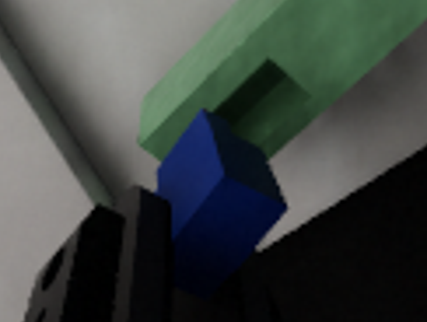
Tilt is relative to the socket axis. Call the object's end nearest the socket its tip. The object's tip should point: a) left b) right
b

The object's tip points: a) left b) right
a

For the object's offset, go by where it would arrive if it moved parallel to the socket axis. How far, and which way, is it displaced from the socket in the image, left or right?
13.0 mm left

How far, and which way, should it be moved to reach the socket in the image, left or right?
13.0 mm right

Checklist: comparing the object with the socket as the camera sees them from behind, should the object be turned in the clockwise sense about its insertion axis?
Yes

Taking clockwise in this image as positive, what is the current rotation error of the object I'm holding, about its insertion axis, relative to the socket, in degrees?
-9°
